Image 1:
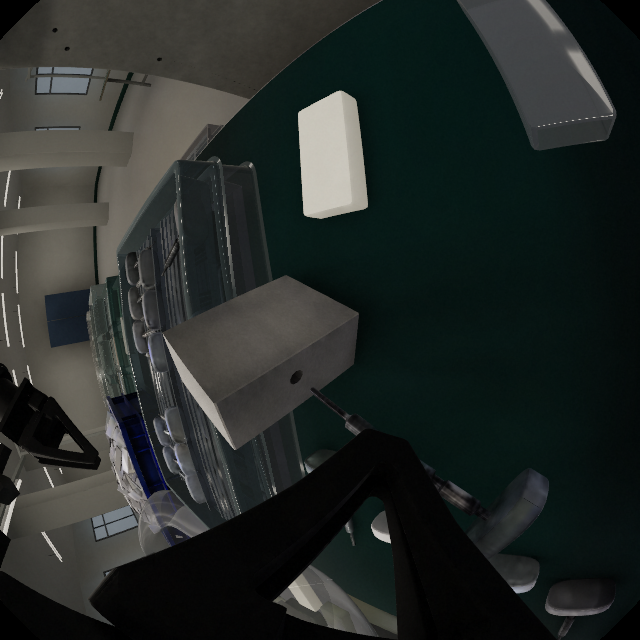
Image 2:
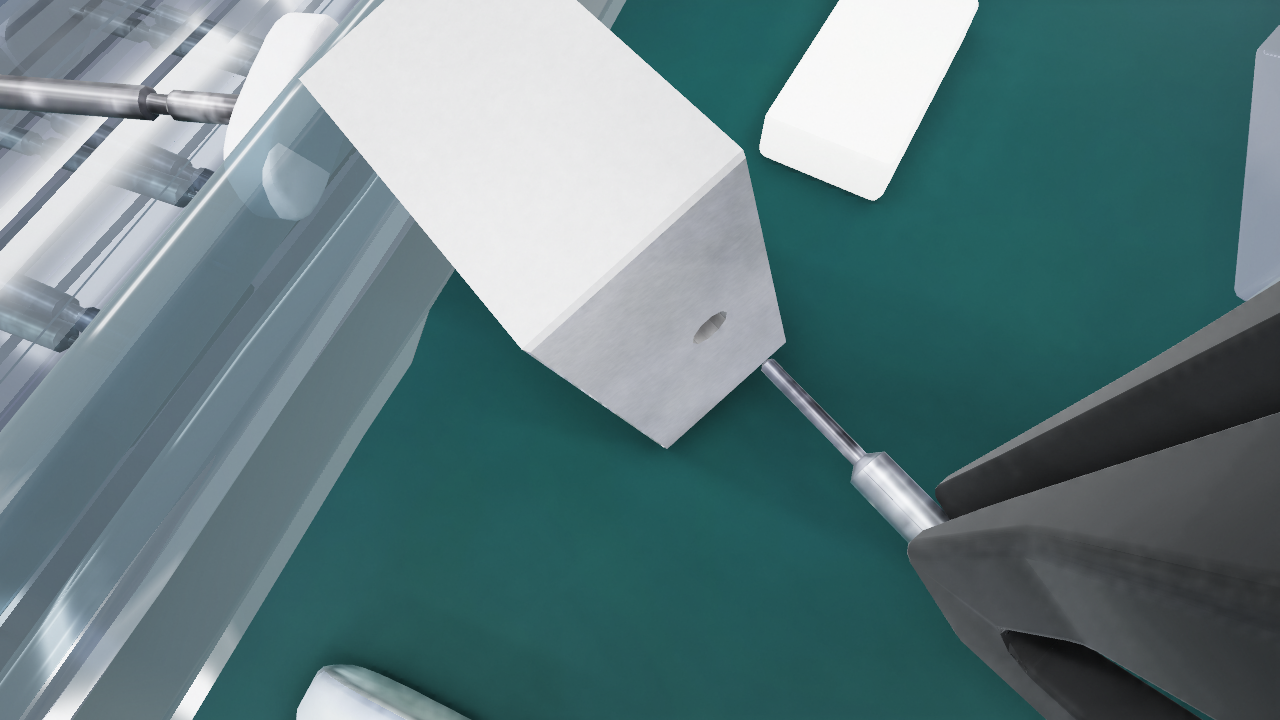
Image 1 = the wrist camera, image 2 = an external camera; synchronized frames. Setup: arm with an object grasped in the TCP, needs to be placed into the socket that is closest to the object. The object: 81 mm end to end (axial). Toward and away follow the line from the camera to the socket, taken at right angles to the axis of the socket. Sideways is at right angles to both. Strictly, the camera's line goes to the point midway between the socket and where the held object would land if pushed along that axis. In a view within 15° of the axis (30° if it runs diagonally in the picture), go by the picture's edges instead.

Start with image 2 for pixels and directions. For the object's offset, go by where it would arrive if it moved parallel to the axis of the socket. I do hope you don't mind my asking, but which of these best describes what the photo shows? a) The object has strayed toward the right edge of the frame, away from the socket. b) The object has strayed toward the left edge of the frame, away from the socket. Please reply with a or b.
a
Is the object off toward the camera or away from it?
toward
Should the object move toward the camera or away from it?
away
